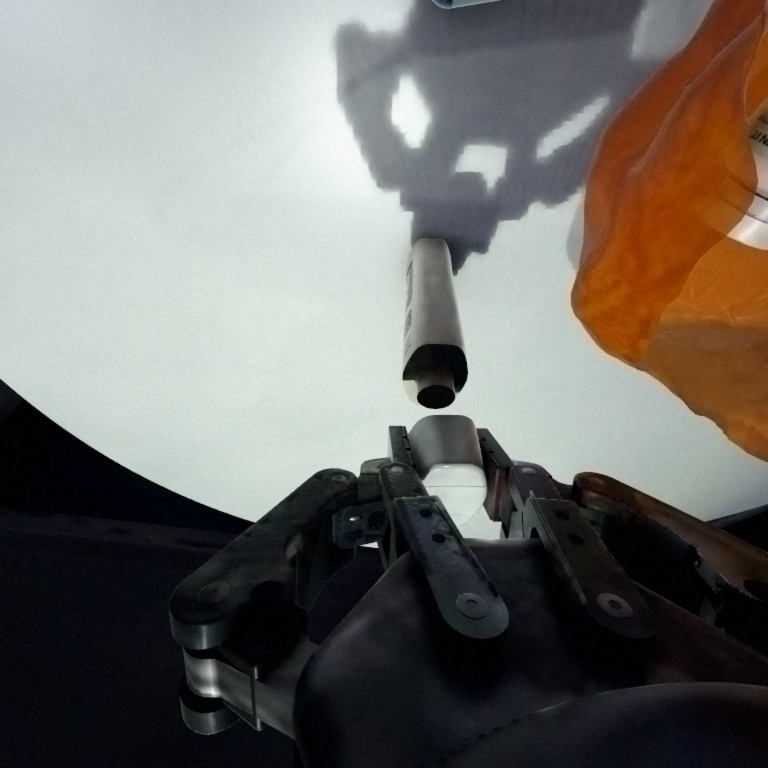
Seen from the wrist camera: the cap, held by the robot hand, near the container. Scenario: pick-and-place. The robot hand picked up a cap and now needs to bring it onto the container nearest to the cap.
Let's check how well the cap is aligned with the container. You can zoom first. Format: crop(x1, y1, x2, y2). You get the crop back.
crop(340, 360, 540, 560)
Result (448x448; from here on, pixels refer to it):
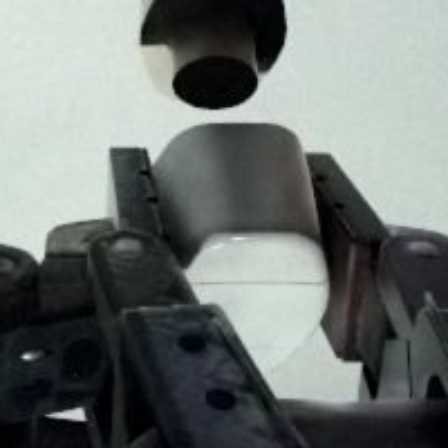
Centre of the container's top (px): (215, 84)
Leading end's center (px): (222, 203)
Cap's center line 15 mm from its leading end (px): (233, 274)
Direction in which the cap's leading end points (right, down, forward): [-0.03, -0.69, 0.72]
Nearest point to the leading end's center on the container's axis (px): (223, 211)
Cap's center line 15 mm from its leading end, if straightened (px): (227, 278)
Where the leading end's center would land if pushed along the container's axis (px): (214, 76)
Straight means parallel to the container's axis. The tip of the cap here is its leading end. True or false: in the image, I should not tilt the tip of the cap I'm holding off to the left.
True
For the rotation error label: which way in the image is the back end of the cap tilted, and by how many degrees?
Right, 4.3°
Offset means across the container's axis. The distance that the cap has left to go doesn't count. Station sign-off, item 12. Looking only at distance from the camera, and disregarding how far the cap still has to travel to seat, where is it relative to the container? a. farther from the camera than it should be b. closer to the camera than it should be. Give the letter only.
b
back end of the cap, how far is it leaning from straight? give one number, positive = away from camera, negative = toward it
-5.1°
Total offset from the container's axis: 3 mm
